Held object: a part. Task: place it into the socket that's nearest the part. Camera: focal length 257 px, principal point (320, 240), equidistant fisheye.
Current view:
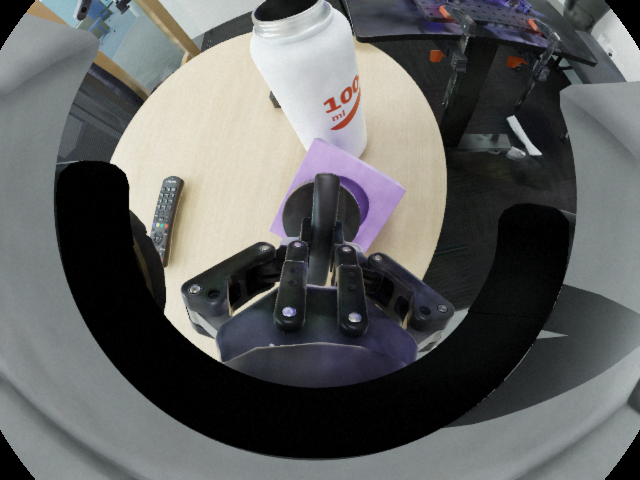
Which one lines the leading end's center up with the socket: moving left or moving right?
Right
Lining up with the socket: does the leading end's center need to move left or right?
Right
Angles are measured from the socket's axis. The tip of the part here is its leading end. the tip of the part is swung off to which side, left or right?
left
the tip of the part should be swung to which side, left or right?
right
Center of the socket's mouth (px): (334, 210)
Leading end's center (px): (321, 213)
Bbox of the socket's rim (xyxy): [299, 175, 370, 243]
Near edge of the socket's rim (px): (345, 176)
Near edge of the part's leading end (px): (331, 178)
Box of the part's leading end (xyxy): [284, 176, 357, 246]
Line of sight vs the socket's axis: 18°
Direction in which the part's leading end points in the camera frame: [0.01, -0.41, 0.91]
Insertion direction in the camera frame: [0.12, -0.40, 0.91]
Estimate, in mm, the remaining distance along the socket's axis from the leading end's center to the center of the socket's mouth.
Can't tell exactly from this far: about 6 to 32 mm. A closer look would settle it.
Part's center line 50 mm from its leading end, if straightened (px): (313, 233)
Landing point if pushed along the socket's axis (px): (323, 208)
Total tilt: 6°
